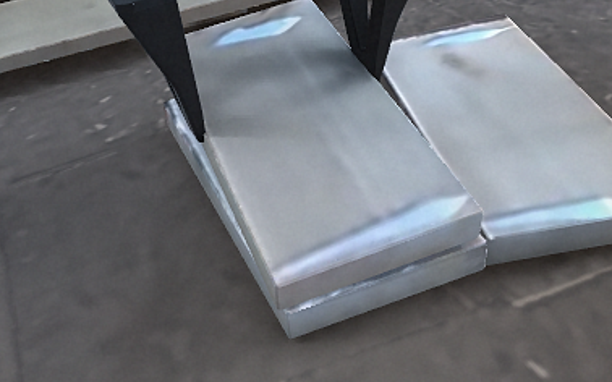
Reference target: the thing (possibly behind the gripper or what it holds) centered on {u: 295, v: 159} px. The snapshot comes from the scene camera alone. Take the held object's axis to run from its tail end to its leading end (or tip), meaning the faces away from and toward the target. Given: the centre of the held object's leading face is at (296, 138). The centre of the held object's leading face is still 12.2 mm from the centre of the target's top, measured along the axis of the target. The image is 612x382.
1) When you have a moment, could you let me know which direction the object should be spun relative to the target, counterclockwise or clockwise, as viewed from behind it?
Counterclockwise
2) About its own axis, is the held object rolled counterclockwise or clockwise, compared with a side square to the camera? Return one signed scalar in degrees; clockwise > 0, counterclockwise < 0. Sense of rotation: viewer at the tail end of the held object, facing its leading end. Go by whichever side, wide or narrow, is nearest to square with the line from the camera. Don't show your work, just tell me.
-20.2
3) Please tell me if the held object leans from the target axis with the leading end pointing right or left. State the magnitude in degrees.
left, 1.6°
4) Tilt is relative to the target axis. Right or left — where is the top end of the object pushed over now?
It is pushed over to the right.
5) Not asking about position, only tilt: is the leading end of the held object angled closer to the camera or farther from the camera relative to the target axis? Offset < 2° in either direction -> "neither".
farther
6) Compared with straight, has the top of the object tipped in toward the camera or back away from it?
It has tipped 6.7 degrees in toward the camera.
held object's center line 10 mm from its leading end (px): (295, 121)
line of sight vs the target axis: 51.7°
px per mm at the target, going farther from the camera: 1.4
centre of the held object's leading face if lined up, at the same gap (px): (293, 137)
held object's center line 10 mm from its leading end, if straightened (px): (294, 119)
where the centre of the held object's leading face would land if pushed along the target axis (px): (298, 161)
